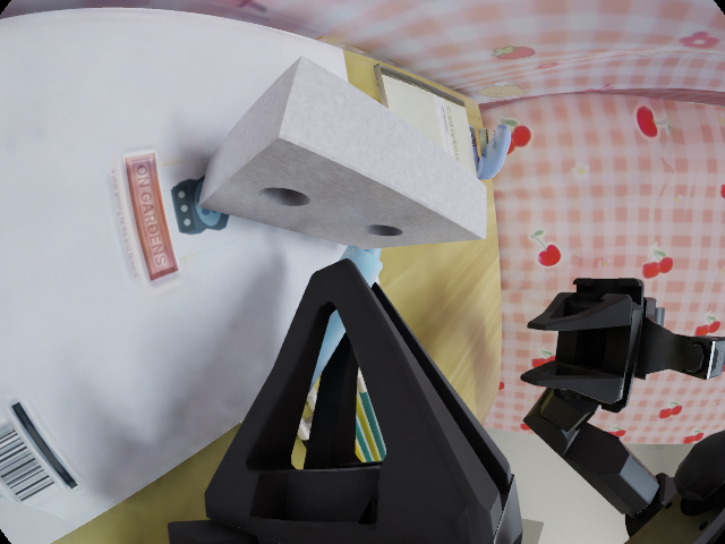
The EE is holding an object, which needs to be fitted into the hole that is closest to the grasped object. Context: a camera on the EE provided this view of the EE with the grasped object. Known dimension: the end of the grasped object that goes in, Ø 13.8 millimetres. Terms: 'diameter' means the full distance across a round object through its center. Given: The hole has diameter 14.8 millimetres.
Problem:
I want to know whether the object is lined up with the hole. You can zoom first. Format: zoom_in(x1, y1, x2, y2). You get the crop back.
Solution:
zoom_in(300, 180, 430, 310)
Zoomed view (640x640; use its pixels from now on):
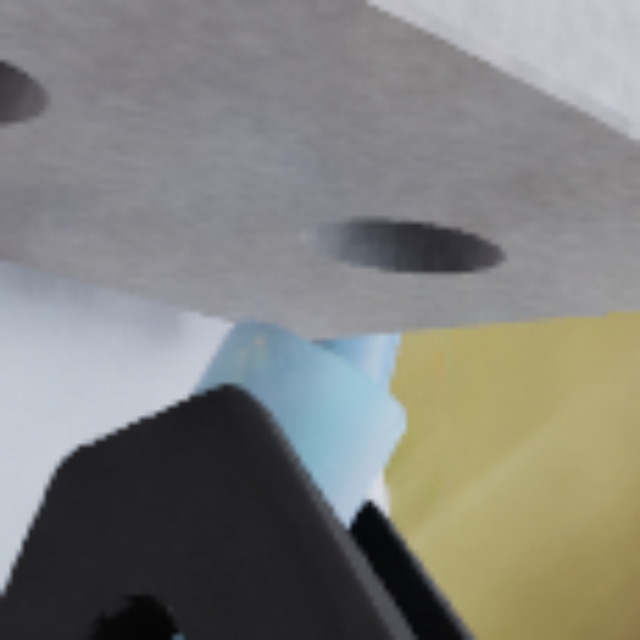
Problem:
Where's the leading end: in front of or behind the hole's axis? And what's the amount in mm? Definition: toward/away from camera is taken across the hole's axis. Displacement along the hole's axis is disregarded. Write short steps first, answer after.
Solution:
Leading end at [321, 371], hole at [402, 248]
Gap along the axis ≈ 10.3 mm
Pushed straight in, it lands at [337, 225]
Its miss has a component of 15.7 px toward the viewer
Scale that way ≈ 3.58 px/mm
Offset = 15.7 / 3.58 = 4.4 mm
Answer: 4.4 mm in front
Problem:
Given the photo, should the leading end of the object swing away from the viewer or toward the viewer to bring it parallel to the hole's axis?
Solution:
Toward
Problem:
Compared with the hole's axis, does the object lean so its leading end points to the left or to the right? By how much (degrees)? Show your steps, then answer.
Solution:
Leading end at [321, 371]
10 mm back along its center line: [247, 496]
If it were straight, that would be at [306, 516]
The difference has a component of 59.7 px to the left
At about 14.8 px/mm, that's 59.7 / 14.8 = 4.0 mm
Its rear end leans asin(4.0 / 10) = 24° that way, so its leading end points to the right
Answer: 24° right
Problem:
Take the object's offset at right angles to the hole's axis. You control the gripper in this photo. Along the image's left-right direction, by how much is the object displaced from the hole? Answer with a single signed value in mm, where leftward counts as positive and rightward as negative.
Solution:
+4.8 mm
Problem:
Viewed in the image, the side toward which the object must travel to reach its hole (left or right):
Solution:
Right
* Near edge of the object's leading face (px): [324, 346]
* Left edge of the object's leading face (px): [235, 323]
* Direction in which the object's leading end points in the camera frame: [0.50, -0.85, 0.16]
